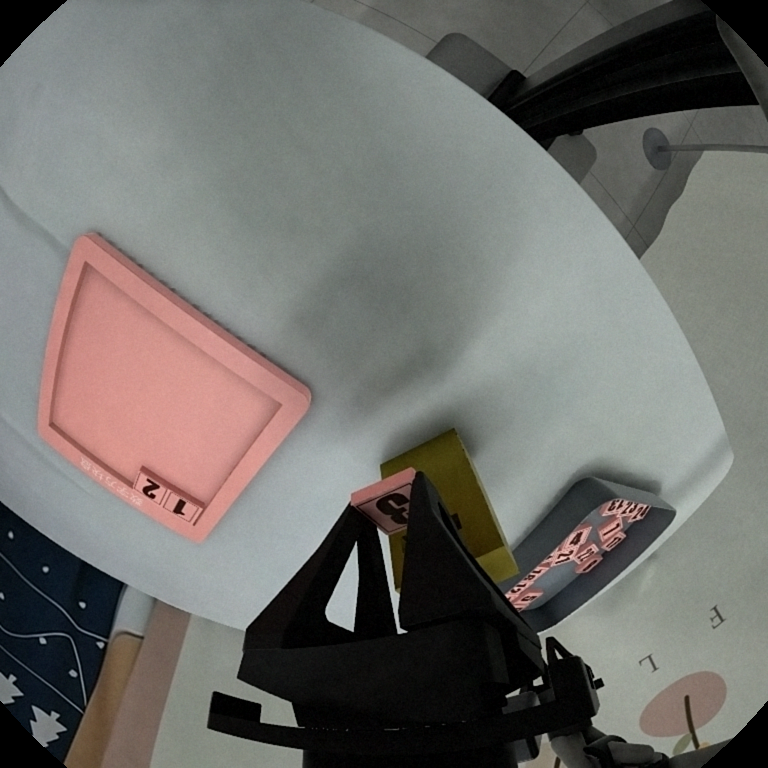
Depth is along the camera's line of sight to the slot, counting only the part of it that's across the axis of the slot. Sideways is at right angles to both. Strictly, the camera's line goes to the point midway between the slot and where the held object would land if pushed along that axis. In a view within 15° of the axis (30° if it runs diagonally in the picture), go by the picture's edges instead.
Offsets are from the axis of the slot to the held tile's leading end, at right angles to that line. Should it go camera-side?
No.
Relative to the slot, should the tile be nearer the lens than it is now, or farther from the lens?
Farther
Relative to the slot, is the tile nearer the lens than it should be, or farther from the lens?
Nearer
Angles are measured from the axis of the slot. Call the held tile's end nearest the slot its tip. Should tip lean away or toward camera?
toward
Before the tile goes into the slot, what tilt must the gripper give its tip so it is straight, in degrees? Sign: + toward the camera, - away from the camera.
+3.0°
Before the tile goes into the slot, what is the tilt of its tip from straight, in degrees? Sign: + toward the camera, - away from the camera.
-3.0°
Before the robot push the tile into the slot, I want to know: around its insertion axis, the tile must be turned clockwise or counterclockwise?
Counterclockwise
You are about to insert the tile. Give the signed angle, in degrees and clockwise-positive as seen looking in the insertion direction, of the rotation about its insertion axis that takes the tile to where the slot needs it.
-3.7°
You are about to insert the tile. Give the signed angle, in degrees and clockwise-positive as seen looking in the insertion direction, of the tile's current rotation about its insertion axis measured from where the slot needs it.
+3.7°
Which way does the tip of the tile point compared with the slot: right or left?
Right
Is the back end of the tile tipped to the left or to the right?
left
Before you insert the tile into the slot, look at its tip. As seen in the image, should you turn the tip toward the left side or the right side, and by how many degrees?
The left side, 3.7 degrees
